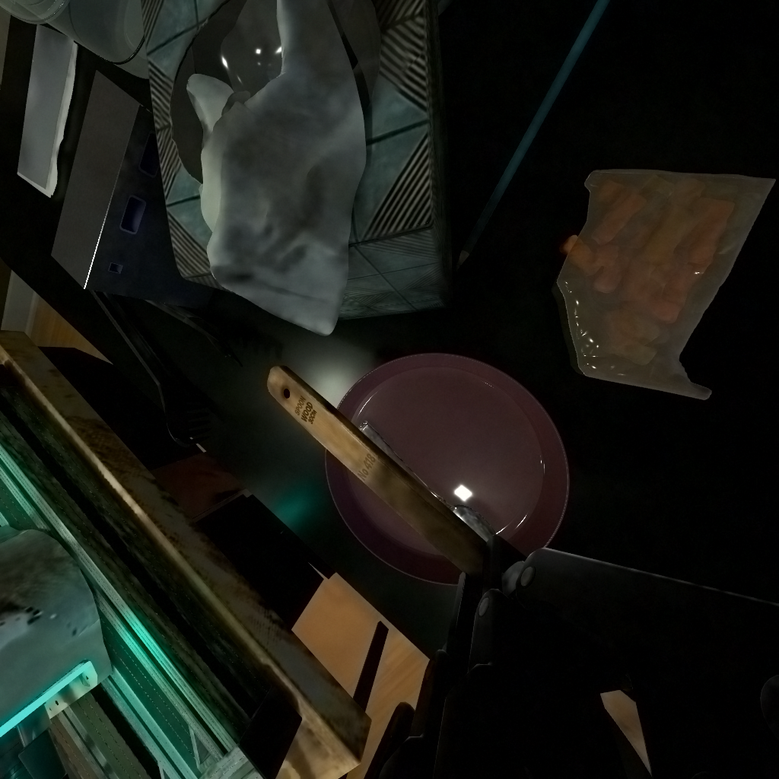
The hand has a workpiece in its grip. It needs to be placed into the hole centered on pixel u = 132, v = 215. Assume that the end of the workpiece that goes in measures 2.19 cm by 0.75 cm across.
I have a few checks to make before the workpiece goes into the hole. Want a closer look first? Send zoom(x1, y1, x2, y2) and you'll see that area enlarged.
zoom(60, 110, 430, 480)
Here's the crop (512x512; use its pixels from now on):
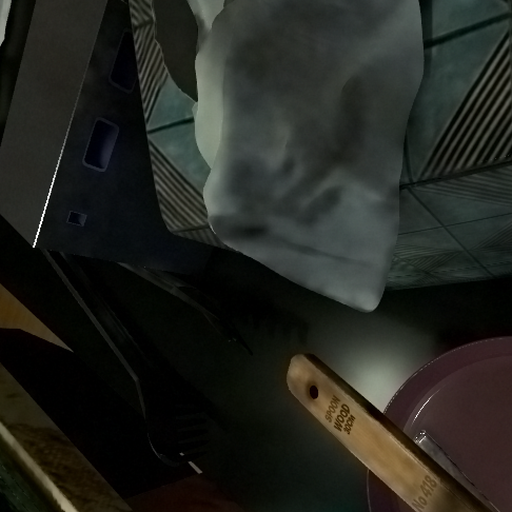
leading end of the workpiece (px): (294, 366)
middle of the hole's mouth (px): (100, 145)
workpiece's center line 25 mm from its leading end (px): (325, 395)
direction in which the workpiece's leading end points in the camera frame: [-0.74, -0.54, 0.39]
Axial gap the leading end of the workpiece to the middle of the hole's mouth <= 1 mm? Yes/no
no
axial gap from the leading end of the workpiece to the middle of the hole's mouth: 157 mm
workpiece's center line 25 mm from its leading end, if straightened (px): (331, 400)
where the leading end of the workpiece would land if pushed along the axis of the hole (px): (97, 183)
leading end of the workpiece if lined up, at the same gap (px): (309, 332)
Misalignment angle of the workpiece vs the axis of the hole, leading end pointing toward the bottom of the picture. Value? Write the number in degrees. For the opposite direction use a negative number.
0.7
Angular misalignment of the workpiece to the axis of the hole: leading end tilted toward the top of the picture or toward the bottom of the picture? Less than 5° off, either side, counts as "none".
none
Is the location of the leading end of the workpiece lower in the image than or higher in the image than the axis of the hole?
lower
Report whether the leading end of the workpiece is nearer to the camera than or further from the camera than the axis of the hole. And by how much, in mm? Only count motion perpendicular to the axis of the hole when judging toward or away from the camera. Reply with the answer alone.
further, 13 mm
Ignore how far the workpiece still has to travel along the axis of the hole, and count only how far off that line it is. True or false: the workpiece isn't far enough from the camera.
False
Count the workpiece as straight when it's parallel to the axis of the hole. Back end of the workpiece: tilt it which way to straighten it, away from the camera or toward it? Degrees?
Away from the camera, 15.0°
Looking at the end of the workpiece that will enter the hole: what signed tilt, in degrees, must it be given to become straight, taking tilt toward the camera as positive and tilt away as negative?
15.0°
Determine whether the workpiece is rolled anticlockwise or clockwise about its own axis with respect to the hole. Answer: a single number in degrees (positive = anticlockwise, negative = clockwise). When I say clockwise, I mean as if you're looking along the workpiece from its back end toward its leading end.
8.8
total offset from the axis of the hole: 20 mm
